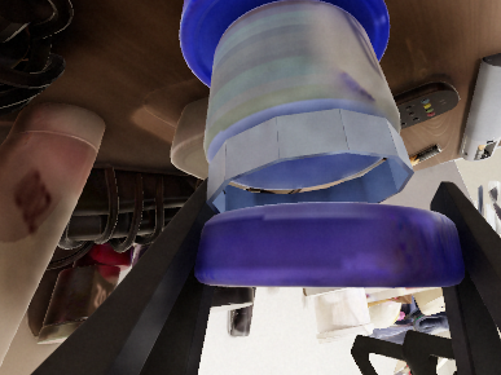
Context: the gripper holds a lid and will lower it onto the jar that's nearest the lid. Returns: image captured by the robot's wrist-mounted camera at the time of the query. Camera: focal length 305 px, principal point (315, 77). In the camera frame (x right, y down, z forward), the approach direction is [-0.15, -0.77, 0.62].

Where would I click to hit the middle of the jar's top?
(313, 196)
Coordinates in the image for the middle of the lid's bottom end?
(329, 219)
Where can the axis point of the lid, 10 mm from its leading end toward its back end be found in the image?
(329, 266)
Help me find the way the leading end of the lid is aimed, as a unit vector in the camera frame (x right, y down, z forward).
[0.02, -0.85, 0.53]
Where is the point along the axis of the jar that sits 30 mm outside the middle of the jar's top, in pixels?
(334, 344)
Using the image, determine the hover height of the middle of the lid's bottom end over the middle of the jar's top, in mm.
6.4 mm
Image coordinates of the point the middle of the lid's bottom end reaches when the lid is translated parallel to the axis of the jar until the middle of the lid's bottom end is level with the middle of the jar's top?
(325, 194)
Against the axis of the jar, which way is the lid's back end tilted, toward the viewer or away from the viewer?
away
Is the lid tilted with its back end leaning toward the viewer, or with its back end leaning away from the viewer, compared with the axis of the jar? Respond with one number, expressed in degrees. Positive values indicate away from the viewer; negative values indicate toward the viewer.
6.6
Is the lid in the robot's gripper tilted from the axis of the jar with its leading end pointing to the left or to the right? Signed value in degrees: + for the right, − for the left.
9.8
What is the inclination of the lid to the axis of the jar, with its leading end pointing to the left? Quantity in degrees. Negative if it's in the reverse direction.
-9.8
